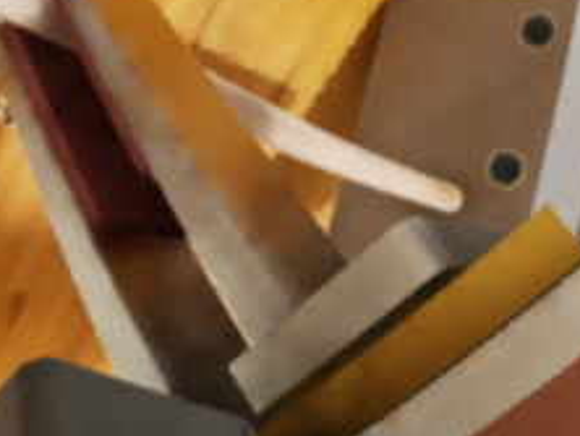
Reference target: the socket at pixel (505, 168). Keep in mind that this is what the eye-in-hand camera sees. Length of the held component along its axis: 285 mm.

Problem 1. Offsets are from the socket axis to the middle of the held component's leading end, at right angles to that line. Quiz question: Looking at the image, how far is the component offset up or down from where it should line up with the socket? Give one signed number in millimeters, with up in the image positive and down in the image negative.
-15.0 mm
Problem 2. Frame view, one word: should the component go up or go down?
up
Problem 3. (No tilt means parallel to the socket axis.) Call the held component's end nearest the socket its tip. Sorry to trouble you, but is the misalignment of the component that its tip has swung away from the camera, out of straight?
Yes
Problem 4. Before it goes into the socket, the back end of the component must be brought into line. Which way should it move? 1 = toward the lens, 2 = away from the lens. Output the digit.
2
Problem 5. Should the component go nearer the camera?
Yes
